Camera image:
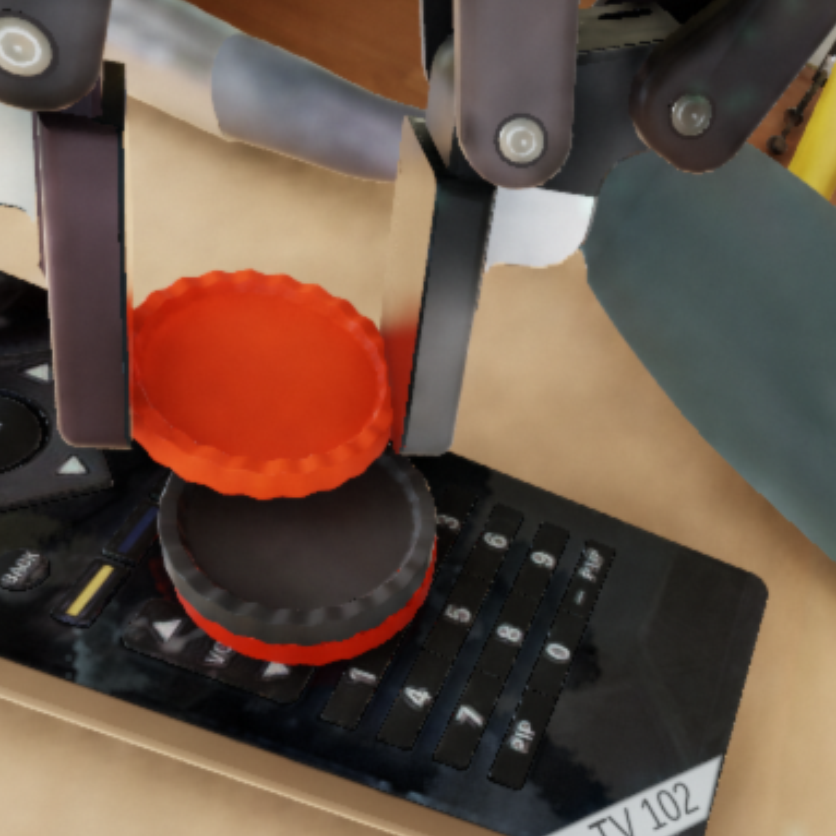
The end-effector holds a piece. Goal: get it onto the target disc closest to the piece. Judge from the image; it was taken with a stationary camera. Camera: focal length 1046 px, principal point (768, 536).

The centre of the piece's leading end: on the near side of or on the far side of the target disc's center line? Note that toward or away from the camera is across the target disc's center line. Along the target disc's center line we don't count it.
Far side
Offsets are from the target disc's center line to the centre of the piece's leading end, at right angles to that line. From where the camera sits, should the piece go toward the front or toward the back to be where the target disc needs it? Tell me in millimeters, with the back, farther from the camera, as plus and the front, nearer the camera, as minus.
-15.1 mm
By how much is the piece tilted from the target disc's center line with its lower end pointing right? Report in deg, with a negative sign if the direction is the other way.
-5
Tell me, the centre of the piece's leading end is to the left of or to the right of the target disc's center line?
Left
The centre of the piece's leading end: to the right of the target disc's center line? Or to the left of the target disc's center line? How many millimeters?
4.5 mm left
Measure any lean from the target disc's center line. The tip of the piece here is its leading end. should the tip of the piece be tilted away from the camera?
no
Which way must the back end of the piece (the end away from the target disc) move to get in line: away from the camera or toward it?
Away from the camera
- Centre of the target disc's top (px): (303, 511)
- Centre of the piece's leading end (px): (263, 396)
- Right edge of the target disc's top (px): (437, 510)
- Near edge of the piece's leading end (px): (263, 502)
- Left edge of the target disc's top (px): (155, 513)
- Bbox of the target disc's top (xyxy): [157, 413, 437, 623]
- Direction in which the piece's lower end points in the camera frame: [-0.43, 0.51, 0.74]
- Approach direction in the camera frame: [-0.34, 0.55, 0.76]
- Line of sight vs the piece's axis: 38°
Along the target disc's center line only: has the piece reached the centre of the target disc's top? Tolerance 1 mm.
No
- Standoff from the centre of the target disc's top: 4.9 mm
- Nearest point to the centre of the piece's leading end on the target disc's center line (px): (304, 489)
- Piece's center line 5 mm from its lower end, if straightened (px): (261, 370)
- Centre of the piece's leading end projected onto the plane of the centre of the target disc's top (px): (264, 419)
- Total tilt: 6°
